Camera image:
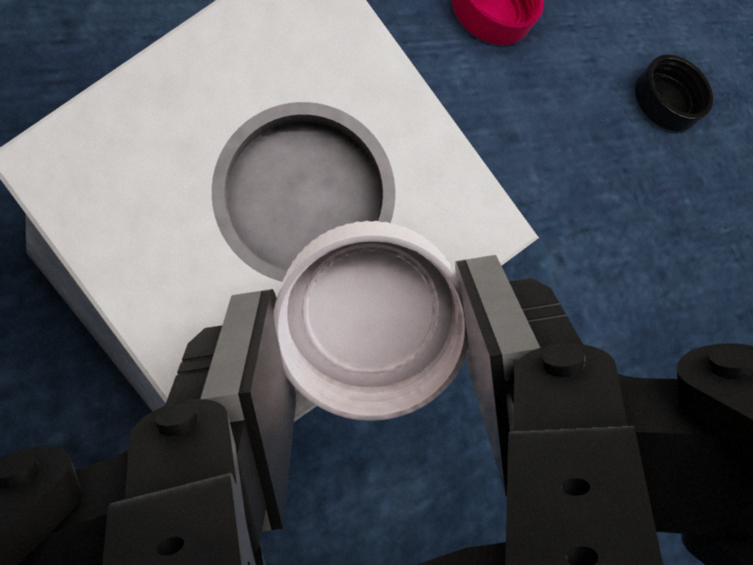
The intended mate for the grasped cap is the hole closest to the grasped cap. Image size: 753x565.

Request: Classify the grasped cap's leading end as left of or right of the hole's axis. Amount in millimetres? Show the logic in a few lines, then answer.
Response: Leading end at [370, 307], hole at [304, 192]
Gap along the axis ≈ 30.2 mm
Pushed straight in, it lands at [359, 309]
Its miss has a component of 55.0 px right
Scale that way ≈ 4.8 px/mm
Offset = 55.0 / 4.8 = 11.5 mm
Final answer: 11.5 mm right

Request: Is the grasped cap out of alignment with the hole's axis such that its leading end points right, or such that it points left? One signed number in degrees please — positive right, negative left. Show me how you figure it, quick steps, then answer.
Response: Leading end at [370, 307]
10 mm back along its center line: [371, 328]
If it were straight, that would be at [375, 306]
The difference has a component of 3.1 px left
At about 6.08 px/mm, that's 3.1 / 6.08 = 0.5 mm
Its tail end leans asin(0.5 / 10) = 3° that way, so its leading end points right
Final answer: 3

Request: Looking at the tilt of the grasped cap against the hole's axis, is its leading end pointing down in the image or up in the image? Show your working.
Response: Leading end at [370, 307]
10 mm back along its center line: [371, 328]
If it were straight, that would be at [375, 306]
The difference has a component of 21.5 px down in the image
At about 6.11 px/mm, that's 21.5 / 6.11 = 3.5 mm
Its tail end leans asin(3.5 / 10) = 20° that way, so its leading end points up in the image
Final answer: up

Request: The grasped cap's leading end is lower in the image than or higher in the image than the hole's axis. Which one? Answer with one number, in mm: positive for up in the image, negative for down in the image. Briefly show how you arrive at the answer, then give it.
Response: Leading end at [370, 307], hole at [304, 192]
Gap along the axis ≈ 30.2 mm
Pushed straight in, it lands at [359, 309]
Its miss has a component of 116.5 px down in the image
Scale that way ≈ 4.79 px/mm
Offset = 116.5 / 4.79 = 24.3 mm
Final answer: -24.3

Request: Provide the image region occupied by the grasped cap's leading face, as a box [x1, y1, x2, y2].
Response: [279, 218, 461, 390]

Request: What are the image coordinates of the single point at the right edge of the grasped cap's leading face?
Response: [461, 309]

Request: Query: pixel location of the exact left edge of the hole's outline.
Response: [224, 191]

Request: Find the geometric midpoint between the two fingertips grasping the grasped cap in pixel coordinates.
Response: [374, 342]

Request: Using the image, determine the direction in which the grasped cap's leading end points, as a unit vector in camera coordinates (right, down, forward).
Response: [-0.03, -0.31, 0.95]
